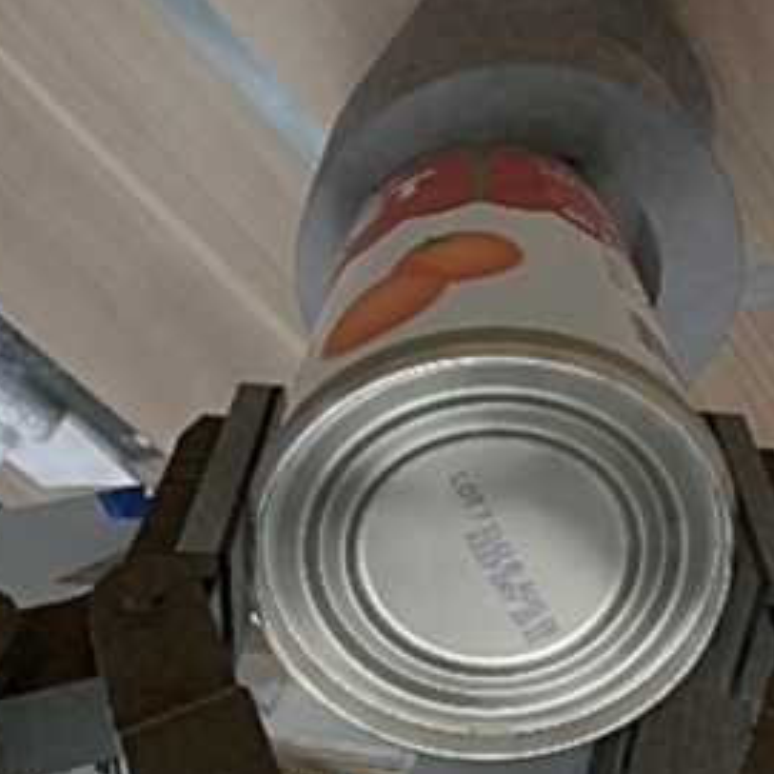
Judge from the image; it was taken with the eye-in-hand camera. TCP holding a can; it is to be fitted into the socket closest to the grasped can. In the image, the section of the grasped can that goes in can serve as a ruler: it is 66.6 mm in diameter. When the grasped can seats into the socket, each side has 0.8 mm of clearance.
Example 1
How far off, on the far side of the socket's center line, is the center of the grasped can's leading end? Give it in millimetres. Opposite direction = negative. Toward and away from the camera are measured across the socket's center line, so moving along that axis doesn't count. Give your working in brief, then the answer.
Leading end at [484, 278], socket at [522, 283]
Gap along the axis ≈ 5.0 mm
Pushed straight in, it lands at [483, 268]
Its miss has a component of 18.8 px towards the camera
Scale that way ≈ 3.65 px/mm
Offset = 18.8 / 3.65 = 5.2 mm
So: -5.2

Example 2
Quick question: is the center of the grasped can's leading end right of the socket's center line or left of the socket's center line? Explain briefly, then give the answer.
Leading end at [484, 278], socket at [522, 283]
Gap along the axis ≈ 5.0 mm
Pushed straight in, it lands at [483, 268]
Its miss has a component of 37.2 px left
Scale that way ≈ 4.17 px/mm
Offset = 37.2 / 4.17 = 8.9 mm
So: left

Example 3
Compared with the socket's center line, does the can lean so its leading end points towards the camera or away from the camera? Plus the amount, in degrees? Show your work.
If it were straight, the can would be seen about 29° from end-on
It's seen about 23° from end-on
Its rear end leans 29 - 23 = 6° towards the camera, so its leading end points away from the camera
So: away, 6 degrees

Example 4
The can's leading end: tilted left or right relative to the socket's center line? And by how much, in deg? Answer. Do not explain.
0 degrees

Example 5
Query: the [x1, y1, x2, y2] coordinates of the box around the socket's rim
[382, 151, 661, 399]

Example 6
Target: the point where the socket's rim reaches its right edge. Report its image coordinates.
[663, 269]

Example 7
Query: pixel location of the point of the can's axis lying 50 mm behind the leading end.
[487, 382]

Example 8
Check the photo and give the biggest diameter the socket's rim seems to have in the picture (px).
280 px

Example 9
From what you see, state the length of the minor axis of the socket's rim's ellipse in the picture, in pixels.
245 px

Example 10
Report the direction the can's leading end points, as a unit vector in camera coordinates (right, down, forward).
[-0.03, -0.33, 0.94]

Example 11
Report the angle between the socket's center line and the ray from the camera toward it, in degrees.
30 degrees

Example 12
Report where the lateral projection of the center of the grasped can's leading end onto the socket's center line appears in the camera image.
[523, 293]

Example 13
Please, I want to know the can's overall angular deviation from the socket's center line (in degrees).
7 degrees
